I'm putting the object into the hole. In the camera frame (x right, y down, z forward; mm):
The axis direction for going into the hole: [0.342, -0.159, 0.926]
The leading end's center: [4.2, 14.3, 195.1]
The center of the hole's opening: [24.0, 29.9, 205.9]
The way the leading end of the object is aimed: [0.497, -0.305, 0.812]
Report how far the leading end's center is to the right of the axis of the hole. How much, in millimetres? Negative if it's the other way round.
-15.9

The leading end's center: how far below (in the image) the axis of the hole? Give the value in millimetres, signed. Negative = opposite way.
-17.1

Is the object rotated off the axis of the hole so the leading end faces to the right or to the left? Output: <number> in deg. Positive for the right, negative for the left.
10.1

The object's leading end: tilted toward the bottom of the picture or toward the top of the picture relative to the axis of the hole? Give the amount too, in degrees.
9.4° up
